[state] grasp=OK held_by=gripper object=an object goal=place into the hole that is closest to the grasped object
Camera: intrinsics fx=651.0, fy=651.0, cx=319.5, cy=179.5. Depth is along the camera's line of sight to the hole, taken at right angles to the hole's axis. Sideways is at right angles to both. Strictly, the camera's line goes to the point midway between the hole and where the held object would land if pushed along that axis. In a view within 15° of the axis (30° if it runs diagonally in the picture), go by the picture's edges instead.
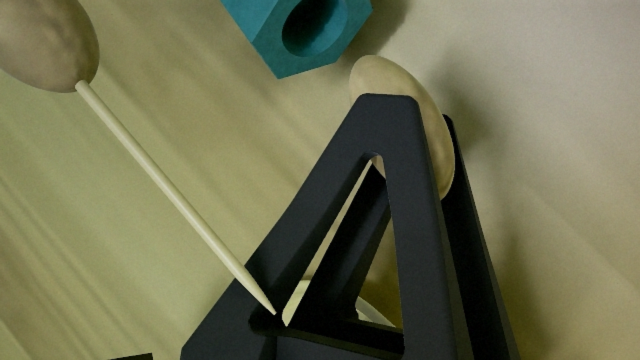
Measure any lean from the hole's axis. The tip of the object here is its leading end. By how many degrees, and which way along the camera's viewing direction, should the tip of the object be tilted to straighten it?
16° away from the camera
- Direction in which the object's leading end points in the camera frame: [-0.44, -0.88, 0.20]
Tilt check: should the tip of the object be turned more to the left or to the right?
left
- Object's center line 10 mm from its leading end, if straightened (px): [382, 83]
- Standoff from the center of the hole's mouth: 22.9 mm
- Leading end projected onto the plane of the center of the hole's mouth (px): [318, 6]
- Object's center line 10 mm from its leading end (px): [379, 90]
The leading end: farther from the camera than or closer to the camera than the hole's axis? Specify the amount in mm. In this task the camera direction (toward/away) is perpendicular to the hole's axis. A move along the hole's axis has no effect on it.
Closer, 5.4 mm
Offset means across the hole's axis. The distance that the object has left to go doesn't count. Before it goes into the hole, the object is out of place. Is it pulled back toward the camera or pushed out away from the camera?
Pulled back
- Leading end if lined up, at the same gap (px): [356, 77]
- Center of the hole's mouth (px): [315, 25]
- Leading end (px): [361, 58]
